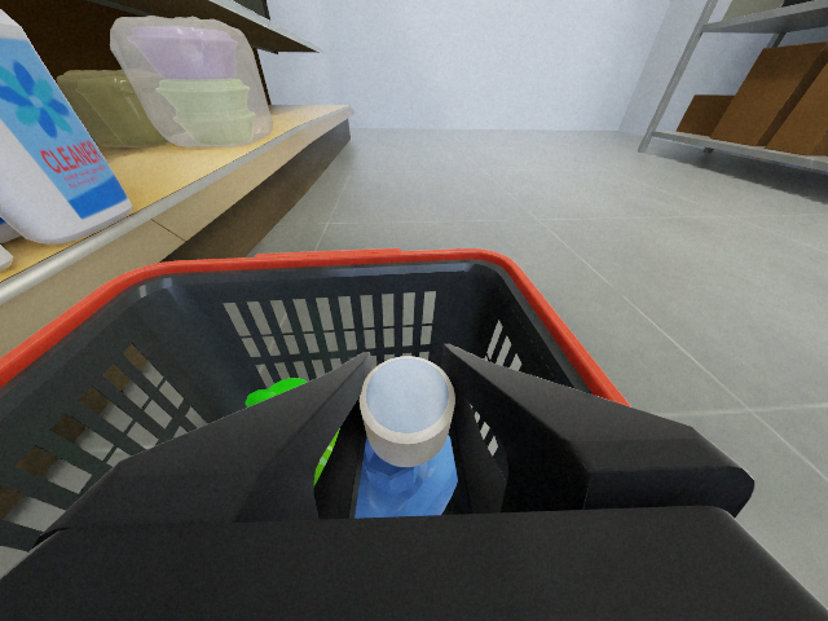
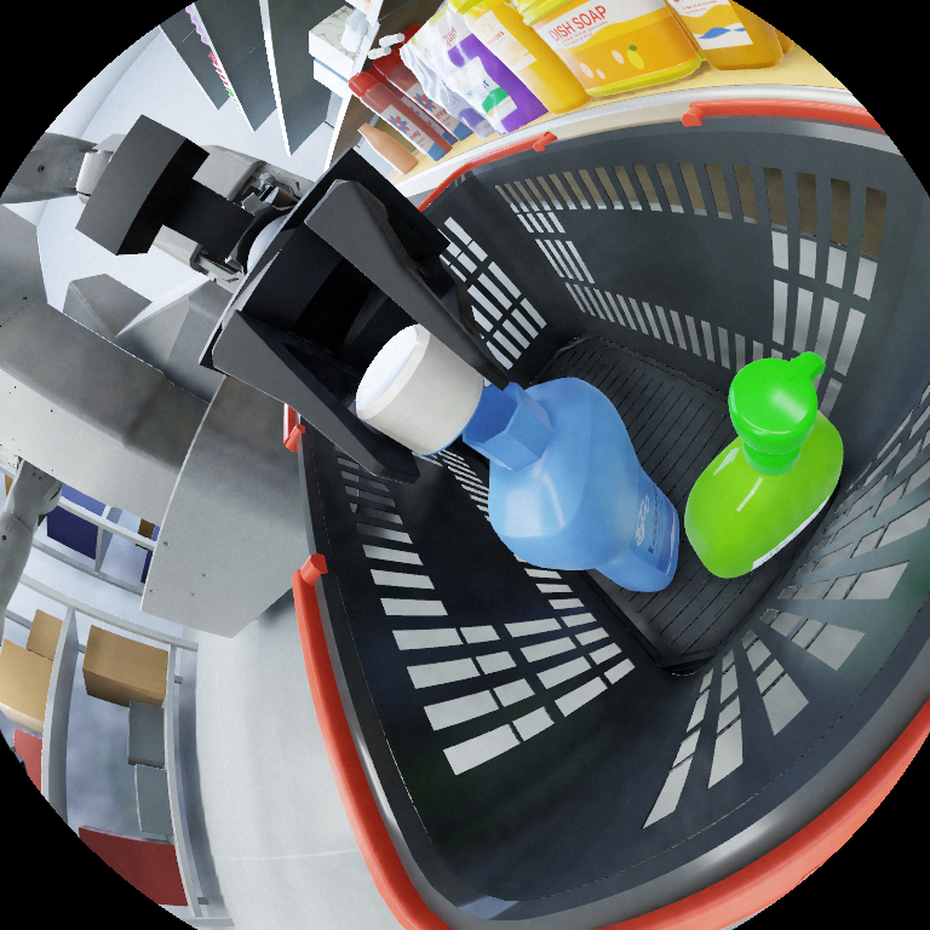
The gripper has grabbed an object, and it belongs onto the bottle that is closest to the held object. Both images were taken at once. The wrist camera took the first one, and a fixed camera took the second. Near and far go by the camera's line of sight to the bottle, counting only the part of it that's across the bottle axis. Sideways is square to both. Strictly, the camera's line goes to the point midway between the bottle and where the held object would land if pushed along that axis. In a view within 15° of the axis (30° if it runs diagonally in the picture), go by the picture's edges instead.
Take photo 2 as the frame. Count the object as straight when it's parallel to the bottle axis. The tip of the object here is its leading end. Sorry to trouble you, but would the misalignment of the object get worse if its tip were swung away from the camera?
No
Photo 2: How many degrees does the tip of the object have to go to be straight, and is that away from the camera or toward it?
3°, away from the camera
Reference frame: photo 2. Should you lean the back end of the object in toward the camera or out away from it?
toward
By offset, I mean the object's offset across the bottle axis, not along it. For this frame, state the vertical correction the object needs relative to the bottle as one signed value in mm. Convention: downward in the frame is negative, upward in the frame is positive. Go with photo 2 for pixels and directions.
+6.8 mm
